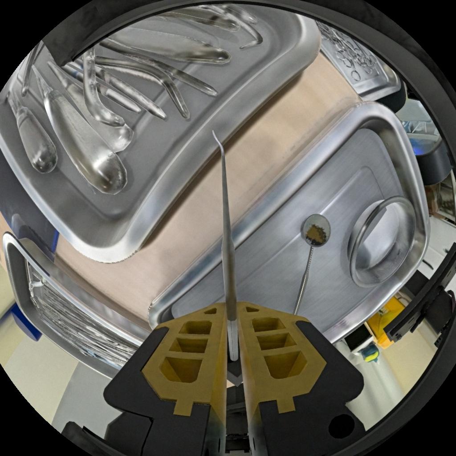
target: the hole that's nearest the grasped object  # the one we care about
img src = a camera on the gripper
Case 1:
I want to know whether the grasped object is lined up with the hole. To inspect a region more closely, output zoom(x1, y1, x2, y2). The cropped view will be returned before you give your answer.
zoom(170, 310, 270, 410)
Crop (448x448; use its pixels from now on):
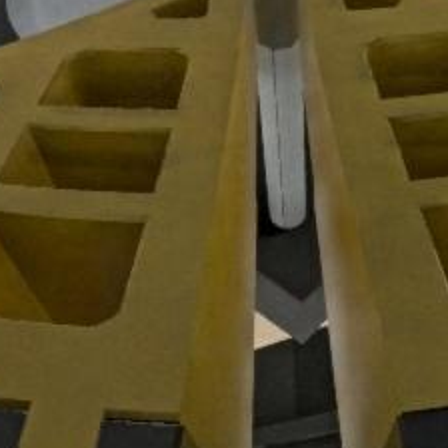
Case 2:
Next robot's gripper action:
Move the grasped object 3.1 mm to the left. Then push it straight in.
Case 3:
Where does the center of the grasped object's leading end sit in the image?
(287,215)
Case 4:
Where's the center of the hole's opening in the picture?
(267,208)
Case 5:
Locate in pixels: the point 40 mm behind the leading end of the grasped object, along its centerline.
(279,72)
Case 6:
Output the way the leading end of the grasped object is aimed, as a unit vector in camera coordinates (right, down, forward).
[0.05, 0.92, 0.38]
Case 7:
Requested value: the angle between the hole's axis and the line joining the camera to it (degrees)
28 degrees
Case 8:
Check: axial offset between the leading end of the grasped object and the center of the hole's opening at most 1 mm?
yes
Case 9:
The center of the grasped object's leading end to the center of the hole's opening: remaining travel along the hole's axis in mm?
0.5 mm
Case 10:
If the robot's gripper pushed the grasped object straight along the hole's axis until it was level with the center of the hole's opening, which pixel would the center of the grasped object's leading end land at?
(287,216)
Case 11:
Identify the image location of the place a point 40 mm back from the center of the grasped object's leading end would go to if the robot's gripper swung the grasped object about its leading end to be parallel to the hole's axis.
(283,71)
